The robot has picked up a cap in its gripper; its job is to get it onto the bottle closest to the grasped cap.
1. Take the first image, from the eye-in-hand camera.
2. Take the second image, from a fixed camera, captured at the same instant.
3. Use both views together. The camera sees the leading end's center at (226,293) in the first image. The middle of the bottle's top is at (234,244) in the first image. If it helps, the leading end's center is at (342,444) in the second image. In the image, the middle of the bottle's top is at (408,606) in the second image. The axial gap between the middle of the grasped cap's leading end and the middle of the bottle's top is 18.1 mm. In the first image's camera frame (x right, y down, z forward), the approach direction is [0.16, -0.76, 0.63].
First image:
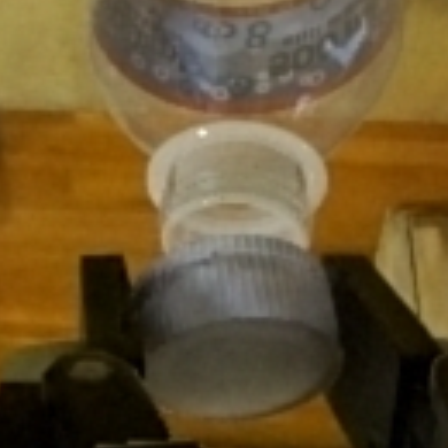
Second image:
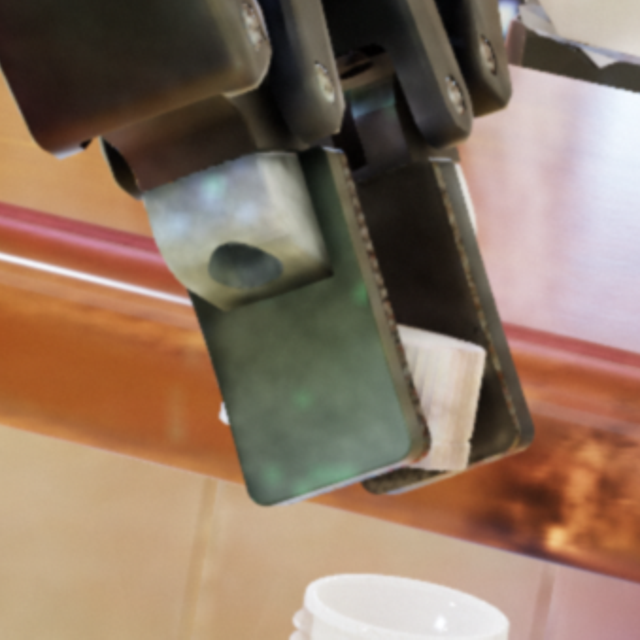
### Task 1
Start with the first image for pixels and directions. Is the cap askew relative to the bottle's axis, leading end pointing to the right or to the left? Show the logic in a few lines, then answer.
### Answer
Leading end at (226,293)
10 mm back along its center line: (235,347)
If it were straight, that would be at (224,348)
The difference has a component of 11.0 px to the right
At about 6.85 px/mm, that's 11.0 / 6.85 = 1.6 mm
Its rear end leans asin(1.6 / 10) = 9° that way, so its leading end points to the left
Final answer: Left
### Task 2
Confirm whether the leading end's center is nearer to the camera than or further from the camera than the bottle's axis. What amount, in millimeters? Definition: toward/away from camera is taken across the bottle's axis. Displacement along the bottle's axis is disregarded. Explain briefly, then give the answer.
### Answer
The first image: leading end at (226,293), bottle at (234,244)
The second image: leading end at (342,444), bottle at (408,606)
Let g be the gap along the axis, d the offset away from the first image's camera, and s the offset to the right in the first image
s ≈ -1.0 mm
In the first image it looks 7.6 mm out along the axis: 0.8 g + 0.6 d = 7.6
In the second image it looks -11.2 mm across the axis (right is positive): 0.98 d + 0.2 s = -11.2
Solving: g = 17.9 mm, d = -11.2 mm
Final answer: 11.2 mm nearer
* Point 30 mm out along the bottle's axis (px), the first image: (230,397)
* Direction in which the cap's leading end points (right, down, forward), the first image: [0.00, -0.75, 0.66]
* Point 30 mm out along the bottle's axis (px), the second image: (451,368)
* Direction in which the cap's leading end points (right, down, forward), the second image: [-0.20, 0.98, 0.06]
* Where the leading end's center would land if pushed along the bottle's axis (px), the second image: (317,586)
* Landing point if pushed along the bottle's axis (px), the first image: (229,203)
